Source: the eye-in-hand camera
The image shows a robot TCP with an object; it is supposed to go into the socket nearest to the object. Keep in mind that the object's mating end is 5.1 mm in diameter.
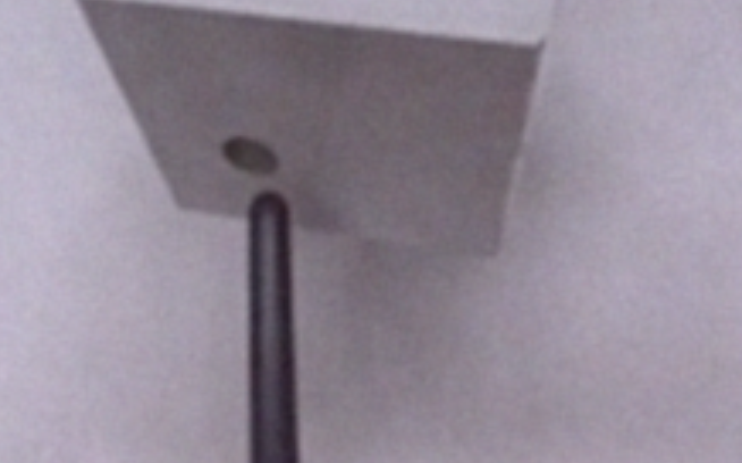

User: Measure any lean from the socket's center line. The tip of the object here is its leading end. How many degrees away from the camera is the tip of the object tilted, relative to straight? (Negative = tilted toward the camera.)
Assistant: -5.2°
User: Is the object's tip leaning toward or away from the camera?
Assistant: It's leaning toward the camera.
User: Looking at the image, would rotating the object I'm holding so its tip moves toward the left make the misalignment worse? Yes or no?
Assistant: Yes
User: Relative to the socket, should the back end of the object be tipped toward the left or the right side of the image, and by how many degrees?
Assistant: Toward the left side, 16.4 degrees
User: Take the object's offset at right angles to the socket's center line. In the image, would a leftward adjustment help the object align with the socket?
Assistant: Yes
